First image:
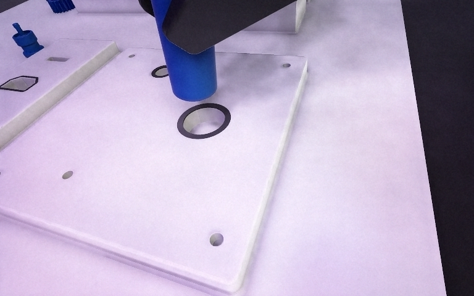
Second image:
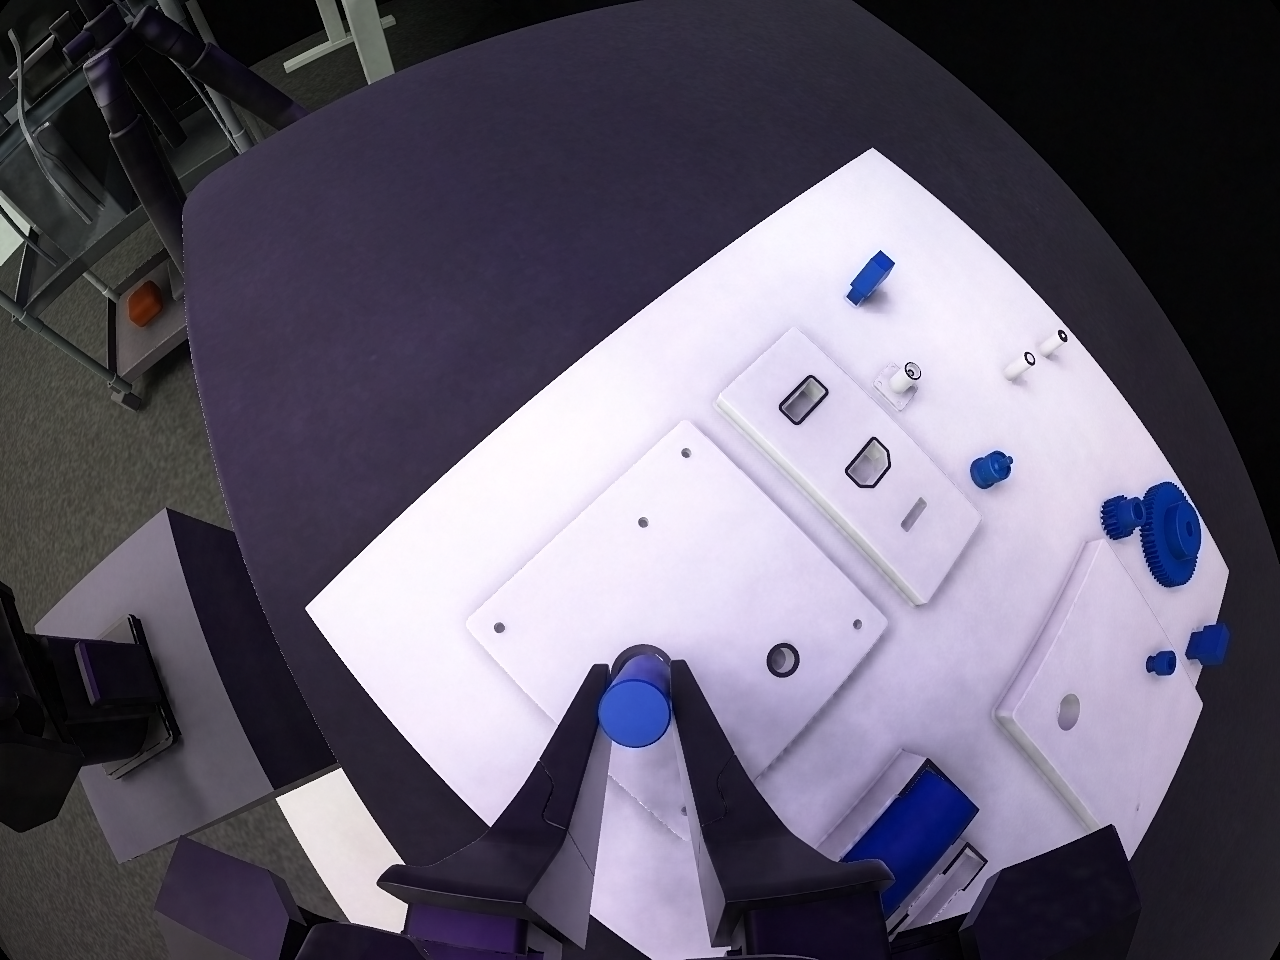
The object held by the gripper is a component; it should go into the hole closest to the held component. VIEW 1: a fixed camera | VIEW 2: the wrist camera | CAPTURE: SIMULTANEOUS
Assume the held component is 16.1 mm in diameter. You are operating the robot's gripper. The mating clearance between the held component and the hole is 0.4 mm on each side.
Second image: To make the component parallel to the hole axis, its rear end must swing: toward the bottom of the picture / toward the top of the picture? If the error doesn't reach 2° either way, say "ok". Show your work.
Leading end at [646, 680]
30 mm back along its center line: [640, 698]
If it were straight, that would be at [656, 690]
The difference has a component of 7.7 px toward the bottom of the picture
At about 3.82 px/mm, that's 7.7 / 3.82 = 2.0 mm
Its rear end leans asin(2.0 / 30) = 4° that way, so its leading end points toward the top of the picture
Answer: up

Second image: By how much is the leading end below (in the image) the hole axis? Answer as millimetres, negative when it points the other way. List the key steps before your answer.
Leading end at [646, 680], hole at [643, 676]
Gap along the axis ≈ 15.5 mm
Pushed straight in, it lands at [642, 676]
Its miss has a component of 0.1 px toward the top of the picture
Scale that way ≈ 2.91 px/mm
Offset = 0.1 / 2.91 = 0.0 mm
Answer: 0.0

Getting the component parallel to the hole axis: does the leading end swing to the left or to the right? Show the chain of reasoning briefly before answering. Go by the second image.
Leading end at [646, 680]
30 mm back along its center line: [640, 698]
If it were straight, that would be at [656, 690]
The difference has a component of 16.1 px to the left
At about 3.93 px/mm, that's 16.1 / 3.93 = 4.1 mm
Its rear end leans asin(4.1 / 30) = 8° that way, so its leading end points to the right
Answer: left

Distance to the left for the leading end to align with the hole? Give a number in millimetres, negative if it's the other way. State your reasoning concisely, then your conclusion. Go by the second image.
Leading end at [646, 680], hole at [643, 676]
Gap along the axis ≈ 15.5 mm
Pushed straight in, it lands at [642, 676]
Its miss has a component of 0.8 px to the left
Scale that way ≈ 2.97 px/mm
Offset = 0.8 / 2.97 = 0.3 mm
Answer: -0.3
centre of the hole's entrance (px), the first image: [203, 119]
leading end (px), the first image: [195, 87]
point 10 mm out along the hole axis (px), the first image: [198, 99]
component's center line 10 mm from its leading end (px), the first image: [191, 63]
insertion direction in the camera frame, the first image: [0.12, 0.69, 0.72]
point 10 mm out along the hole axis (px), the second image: [645, 678]
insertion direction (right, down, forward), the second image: [-0.07, 0.27, 0.96]
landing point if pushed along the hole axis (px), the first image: [204, 120]
